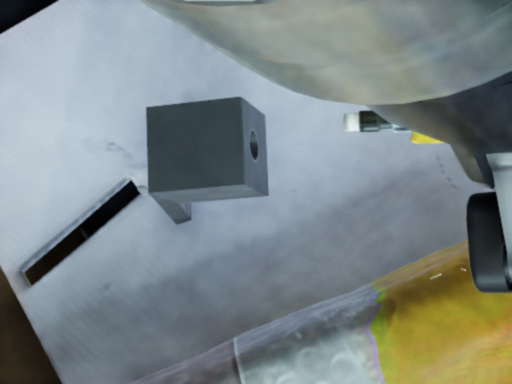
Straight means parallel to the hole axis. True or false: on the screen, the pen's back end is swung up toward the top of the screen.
False
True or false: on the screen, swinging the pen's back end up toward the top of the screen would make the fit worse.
False
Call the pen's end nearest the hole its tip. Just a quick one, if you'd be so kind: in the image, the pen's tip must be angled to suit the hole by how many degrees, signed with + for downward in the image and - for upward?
+4°
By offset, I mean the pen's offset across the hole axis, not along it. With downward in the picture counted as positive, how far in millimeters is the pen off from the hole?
-4.8 mm
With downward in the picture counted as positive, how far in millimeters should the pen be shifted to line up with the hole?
+4.8 mm
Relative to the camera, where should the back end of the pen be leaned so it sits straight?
Toward the camera
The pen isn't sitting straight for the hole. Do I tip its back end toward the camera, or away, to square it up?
Toward
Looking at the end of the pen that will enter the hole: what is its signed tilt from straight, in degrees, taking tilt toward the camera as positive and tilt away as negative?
5°
